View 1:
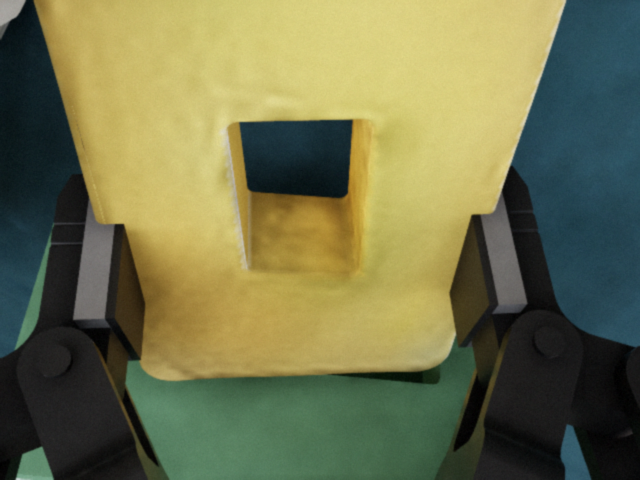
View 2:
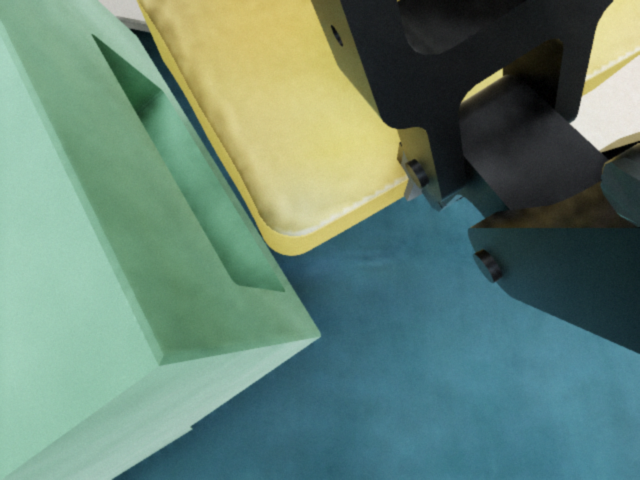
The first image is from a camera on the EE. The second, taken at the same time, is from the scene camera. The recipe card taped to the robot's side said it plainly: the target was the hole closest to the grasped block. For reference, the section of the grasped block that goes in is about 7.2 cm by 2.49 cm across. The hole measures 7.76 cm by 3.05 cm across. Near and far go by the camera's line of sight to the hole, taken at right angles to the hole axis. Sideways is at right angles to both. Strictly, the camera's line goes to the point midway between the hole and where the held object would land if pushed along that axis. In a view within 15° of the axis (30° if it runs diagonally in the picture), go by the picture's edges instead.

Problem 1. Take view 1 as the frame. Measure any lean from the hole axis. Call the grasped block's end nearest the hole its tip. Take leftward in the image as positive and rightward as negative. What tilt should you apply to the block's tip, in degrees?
-6°
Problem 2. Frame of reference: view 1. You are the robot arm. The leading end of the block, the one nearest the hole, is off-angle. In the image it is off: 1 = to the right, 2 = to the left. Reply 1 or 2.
2
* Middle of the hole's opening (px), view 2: x=190, y=165
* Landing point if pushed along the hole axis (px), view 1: x=297, y=347
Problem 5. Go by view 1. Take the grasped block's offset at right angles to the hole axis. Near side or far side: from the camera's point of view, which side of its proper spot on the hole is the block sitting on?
Near side
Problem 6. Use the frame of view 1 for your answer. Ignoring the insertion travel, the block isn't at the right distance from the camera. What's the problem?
It's too close to the camera.
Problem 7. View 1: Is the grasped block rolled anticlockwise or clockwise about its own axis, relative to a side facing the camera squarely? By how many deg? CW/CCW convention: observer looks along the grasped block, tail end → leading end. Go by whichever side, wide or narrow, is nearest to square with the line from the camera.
Anticlockwise, 3 degrees
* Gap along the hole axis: 10.1 mm
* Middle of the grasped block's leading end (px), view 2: x=204, y=130
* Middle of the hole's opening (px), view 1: x=297, y=315
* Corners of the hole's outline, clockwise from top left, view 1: x=168, y=252, x=442, y=276, x=440, y=385, x=146, y=357
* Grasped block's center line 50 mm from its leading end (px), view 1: x=298, y=188
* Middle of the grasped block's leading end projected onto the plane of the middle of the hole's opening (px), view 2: x=172, y=156
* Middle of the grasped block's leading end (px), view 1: x=295, y=336
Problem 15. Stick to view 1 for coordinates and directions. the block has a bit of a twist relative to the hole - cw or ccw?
ccw
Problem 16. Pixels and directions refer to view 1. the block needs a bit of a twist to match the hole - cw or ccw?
cw
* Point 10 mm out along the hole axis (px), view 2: x=220, y=142
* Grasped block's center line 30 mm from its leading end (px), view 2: x=313, y=78
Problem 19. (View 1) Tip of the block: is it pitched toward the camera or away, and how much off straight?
Toward, 18°
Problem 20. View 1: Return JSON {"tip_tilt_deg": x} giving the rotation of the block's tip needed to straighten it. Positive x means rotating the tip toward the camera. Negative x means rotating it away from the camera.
{"tip_tilt_deg": -18}
